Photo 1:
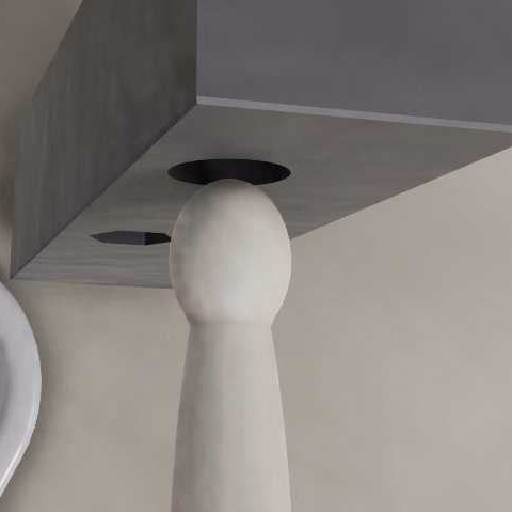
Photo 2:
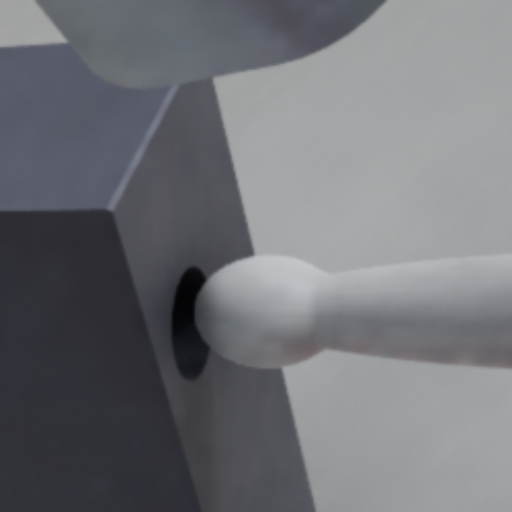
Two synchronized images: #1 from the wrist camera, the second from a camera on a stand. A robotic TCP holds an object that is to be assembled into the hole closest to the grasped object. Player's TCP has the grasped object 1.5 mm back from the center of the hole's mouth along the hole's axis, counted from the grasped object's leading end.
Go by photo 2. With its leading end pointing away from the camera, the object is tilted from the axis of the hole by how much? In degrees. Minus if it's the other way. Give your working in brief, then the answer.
If it were straight, the object would be seen about 69° from end-on
It's seen about 69° from end-on
Its rear end leans 69 - 69 = 0°
So: 0

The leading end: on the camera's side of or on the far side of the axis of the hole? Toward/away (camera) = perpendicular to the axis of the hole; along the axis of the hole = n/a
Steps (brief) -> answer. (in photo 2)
Photo 2: leading end at (196, 311), hole at (192, 324)
Photo 1: leading end at (229, 179), hole at (228, 173)
Let g be the gap along the axis, d the offset away from photo 2's camera, and s the offset downward in photo 2
s ≈ -1.6 mm
In photo 2 it looks 0.5 mm out along the axis: 0.93 g + 0.36 d = 0.5
In photo 1 it looks 0.1 mm across the axis (right is positive): 0.53 d - 0.85 s = 0.1
Solving: g = 1.5 mm, d = -2.4 mm
So: camera's side

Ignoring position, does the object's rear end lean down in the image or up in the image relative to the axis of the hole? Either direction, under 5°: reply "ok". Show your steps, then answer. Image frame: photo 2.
Leading end at (196, 311)
30 mm back along its center line: (423, 312)
If it were straight, that would be at (423, 314)
The difference has a component of 2.6 px up in the image
At about 8.06 px/mm, that's 2.6 / 8.06 = 0.3 mm
Its rear end leans asin(0.3 / 30) = 1° that way, so its leading end points down in the image
So: ok

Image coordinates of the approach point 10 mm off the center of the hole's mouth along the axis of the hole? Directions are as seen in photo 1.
(228, 252)

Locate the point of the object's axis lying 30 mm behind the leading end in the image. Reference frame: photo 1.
(230, 432)

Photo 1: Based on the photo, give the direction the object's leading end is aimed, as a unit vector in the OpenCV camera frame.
[0.02, -0.97, 0.23]

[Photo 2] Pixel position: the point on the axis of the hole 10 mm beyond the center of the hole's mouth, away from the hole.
(264, 325)

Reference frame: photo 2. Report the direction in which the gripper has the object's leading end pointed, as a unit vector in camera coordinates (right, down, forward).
[-0.88, -0.05, 0.48]

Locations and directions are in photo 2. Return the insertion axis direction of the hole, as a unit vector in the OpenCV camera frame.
[-0.88, -0.06, 0.47]

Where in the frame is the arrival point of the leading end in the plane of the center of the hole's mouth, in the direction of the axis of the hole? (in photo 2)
(186, 311)

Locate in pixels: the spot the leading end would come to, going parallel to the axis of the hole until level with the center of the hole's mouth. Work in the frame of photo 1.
(229, 167)

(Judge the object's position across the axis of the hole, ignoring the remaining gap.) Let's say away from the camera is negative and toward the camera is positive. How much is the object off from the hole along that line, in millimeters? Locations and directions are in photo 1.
+3.0 mm
